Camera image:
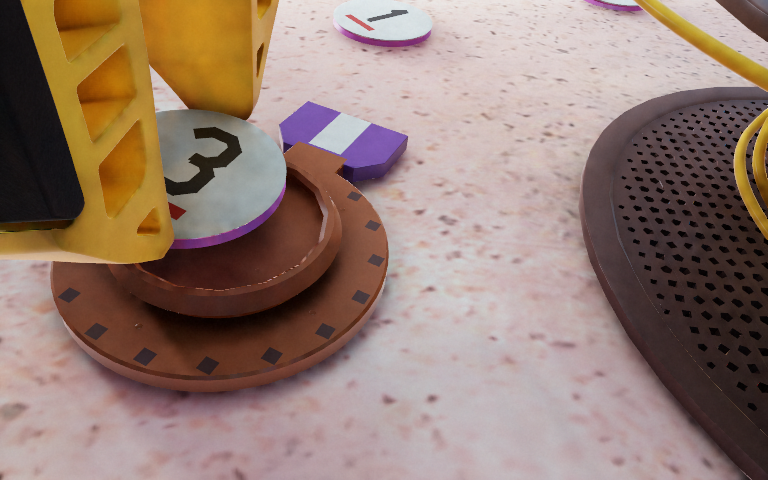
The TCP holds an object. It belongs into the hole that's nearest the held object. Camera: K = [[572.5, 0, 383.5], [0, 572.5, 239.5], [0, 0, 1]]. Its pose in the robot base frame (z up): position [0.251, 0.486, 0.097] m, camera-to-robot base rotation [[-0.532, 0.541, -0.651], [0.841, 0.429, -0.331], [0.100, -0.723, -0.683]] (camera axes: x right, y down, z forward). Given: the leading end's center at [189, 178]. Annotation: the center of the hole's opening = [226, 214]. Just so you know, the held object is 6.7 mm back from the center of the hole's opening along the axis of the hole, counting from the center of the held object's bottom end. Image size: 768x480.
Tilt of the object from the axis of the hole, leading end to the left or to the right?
Left

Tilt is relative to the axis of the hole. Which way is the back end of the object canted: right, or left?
It's canted right.

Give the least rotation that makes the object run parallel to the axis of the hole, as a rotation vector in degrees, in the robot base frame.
[5, -1, 0]

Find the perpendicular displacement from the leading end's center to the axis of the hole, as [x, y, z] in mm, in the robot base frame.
[-1.7, 8.0, 0.0]

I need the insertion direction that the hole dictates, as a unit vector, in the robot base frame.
[0.00, 0.00, -1.00]

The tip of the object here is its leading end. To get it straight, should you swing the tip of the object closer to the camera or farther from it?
closer

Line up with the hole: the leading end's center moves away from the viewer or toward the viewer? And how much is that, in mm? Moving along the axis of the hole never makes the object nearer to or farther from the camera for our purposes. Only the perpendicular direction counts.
5.0 mm toward

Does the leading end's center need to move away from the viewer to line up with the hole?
No
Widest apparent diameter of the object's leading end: 202 px
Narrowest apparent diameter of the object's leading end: 129 px
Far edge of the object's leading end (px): [182, 120]
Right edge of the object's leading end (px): [284, 171]
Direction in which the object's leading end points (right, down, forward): [-0.16, 0.67, 0.72]
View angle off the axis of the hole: 49 degrees
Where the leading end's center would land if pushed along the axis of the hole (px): [193, 203]
